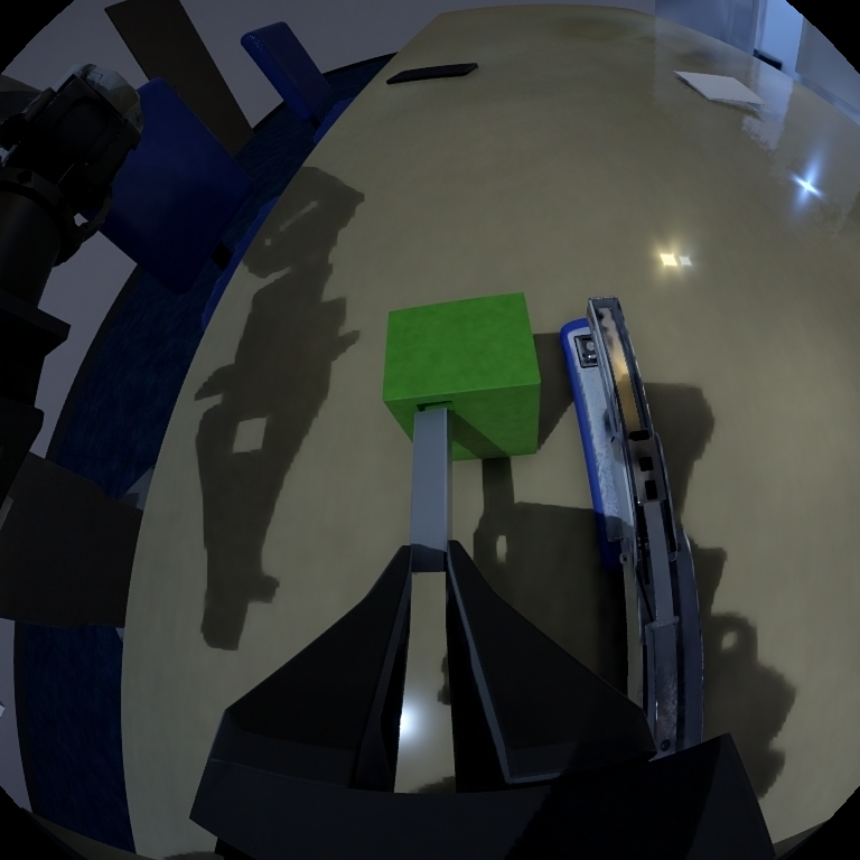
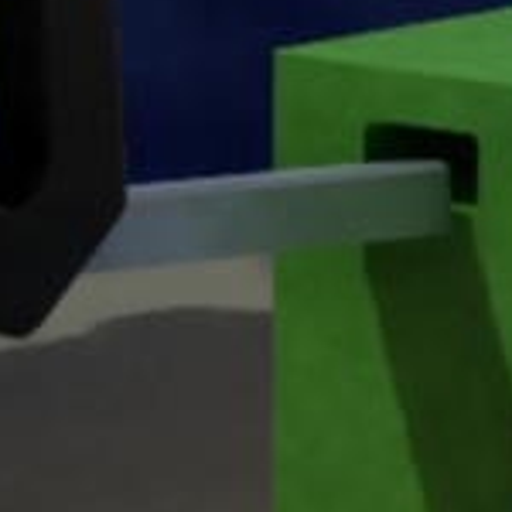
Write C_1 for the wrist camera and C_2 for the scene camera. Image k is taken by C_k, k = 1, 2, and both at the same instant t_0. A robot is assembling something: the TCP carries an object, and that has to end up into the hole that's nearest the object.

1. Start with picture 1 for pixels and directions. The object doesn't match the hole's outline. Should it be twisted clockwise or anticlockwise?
clockwise

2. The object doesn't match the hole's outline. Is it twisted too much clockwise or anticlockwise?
anticlockwise

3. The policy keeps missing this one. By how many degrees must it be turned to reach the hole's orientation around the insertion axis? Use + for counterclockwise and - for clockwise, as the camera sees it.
-8°

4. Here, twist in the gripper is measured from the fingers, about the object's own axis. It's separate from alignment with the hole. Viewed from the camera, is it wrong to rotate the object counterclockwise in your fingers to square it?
Yes

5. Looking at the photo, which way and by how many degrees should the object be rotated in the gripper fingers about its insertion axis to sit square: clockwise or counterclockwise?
clockwise, 22°

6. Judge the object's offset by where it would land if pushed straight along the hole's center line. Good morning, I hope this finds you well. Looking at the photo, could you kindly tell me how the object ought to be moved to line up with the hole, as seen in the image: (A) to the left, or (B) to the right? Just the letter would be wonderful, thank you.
B

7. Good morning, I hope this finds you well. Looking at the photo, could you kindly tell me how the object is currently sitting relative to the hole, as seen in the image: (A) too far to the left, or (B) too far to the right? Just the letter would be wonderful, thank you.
A

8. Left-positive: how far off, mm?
1.0 mm

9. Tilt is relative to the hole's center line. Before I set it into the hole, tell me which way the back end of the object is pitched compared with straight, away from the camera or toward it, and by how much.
Toward the camera by 3°

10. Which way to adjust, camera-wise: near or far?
Near.
